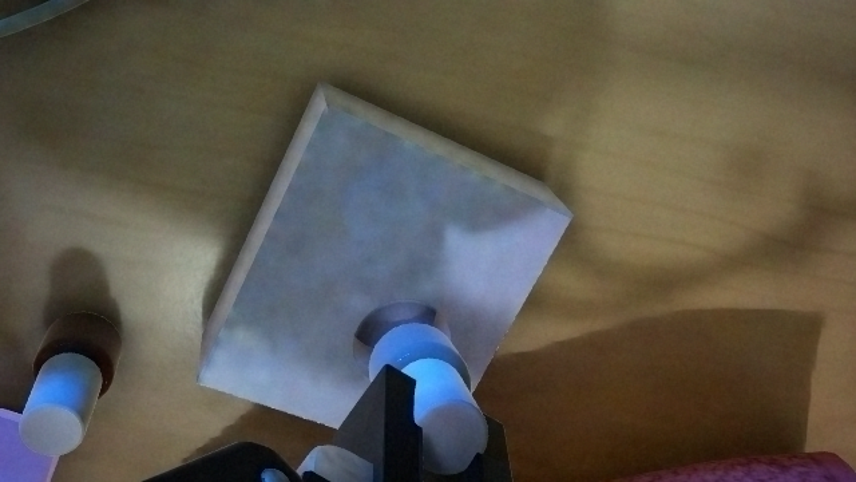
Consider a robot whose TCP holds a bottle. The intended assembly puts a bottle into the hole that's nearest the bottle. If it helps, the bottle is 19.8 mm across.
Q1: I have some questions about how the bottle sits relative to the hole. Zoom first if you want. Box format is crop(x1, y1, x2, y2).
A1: crop(210, 62, 630, 482)
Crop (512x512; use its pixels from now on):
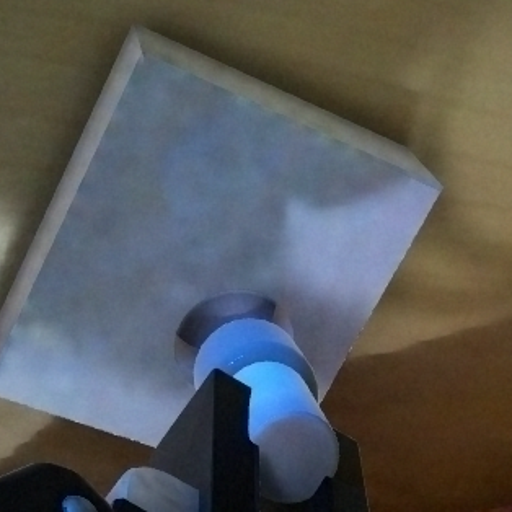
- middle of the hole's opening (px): (234, 344)
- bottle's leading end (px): (246, 369)
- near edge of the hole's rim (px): (218, 292)
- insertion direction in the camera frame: [-0.17, -0.37, 0.91]
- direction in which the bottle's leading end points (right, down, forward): [-0.18, -0.18, 0.97]
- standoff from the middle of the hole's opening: 28.5 mm
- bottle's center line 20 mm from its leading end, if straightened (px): (265, 429)
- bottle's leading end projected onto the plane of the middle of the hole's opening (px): (225, 300)

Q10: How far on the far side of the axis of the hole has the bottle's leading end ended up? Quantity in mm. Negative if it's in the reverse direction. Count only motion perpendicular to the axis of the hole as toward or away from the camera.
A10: -10.7

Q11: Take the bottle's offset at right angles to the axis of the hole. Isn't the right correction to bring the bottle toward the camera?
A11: No

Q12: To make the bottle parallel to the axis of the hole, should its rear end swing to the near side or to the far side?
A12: far side

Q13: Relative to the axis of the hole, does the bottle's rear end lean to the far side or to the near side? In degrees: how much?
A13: 11 deg to the near side

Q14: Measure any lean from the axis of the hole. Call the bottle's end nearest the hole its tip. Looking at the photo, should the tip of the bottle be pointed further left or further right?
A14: It should be pointed further right.

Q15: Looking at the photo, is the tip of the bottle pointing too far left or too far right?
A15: It's pointing too far left.
